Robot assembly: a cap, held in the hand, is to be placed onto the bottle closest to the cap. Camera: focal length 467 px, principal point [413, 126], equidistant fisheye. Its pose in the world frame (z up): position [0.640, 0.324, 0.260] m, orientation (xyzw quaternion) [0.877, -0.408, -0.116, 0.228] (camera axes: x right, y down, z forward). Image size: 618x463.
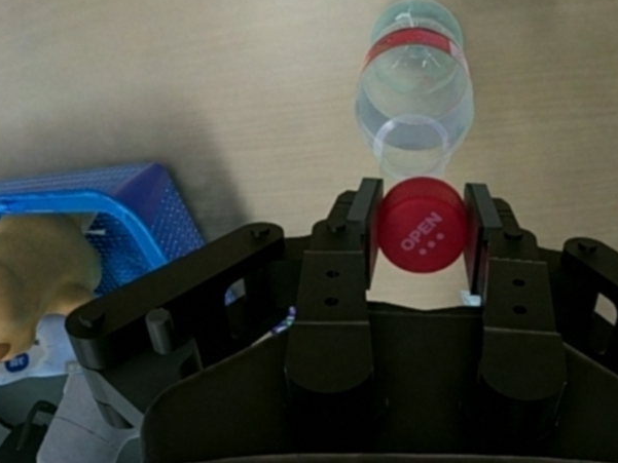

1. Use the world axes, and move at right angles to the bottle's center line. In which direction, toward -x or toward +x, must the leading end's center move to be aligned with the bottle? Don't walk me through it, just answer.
-x
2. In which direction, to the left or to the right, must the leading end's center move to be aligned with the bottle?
left
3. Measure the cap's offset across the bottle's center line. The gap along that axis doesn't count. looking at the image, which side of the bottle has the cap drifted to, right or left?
right
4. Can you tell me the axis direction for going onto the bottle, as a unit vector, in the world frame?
[0.00, 0.00, -1.00]
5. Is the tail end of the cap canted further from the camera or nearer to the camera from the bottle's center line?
nearer
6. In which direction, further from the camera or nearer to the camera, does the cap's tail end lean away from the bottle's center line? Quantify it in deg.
13 deg nearer
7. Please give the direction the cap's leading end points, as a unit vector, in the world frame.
[-0.16, -0.15, -0.98]
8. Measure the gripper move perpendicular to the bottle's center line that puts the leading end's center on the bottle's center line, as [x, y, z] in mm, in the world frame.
[-2.3, 3.5, 0.0]
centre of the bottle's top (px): [412, 149]
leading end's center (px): [422, 215]
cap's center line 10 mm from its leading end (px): [422, 230]
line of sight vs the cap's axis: 28 deg
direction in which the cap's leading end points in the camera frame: [0.03, -0.29, 0.96]
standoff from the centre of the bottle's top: 40.5 mm
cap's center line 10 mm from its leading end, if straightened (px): [422, 236]
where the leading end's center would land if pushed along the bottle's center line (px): [422, 150]
